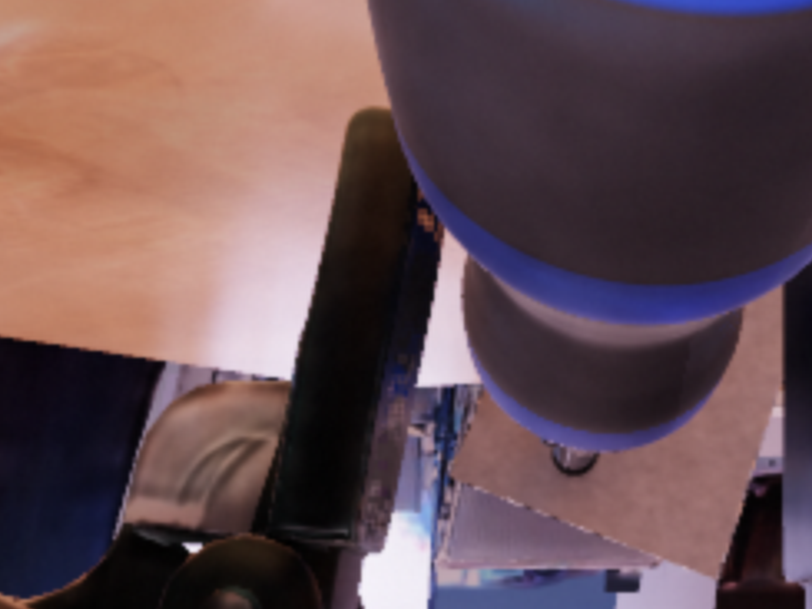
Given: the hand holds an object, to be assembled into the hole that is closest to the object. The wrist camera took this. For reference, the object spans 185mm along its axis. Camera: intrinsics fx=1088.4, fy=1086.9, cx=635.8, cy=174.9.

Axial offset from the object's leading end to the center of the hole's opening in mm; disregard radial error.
Unclear when looking along the axis: about 0 to 8 mm. A look from the side would settle it.
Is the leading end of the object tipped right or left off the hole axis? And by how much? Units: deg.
1.1° left
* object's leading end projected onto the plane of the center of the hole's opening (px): x=574, y=449
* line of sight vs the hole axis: 3.1°
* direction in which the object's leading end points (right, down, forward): [-0.09, 0.44, 0.89]
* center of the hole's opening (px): x=575, y=451
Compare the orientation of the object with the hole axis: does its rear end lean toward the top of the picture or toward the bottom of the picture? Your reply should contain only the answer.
up
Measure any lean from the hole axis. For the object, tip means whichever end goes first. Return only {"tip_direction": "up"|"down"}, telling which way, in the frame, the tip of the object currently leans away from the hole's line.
{"tip_direction": "down"}
